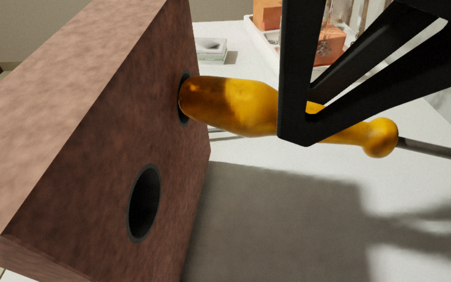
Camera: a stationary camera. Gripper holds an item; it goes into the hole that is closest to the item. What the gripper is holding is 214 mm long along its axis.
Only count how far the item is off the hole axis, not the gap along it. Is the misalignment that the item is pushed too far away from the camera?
No

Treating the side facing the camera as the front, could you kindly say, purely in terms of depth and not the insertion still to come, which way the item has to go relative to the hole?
Toward the back

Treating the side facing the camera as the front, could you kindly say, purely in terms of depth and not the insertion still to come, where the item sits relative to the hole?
In front of it

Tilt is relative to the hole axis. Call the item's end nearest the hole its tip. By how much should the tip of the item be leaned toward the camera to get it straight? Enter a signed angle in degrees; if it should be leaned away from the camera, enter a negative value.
-3°

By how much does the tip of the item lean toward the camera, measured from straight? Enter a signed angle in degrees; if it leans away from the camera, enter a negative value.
3°

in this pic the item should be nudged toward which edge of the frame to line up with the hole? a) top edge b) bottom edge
b

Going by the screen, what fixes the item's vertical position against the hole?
Bring it lower

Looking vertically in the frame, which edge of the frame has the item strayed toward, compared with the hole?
The top edge

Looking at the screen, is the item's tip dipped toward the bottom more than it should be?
No

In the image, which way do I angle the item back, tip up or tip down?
Tip down
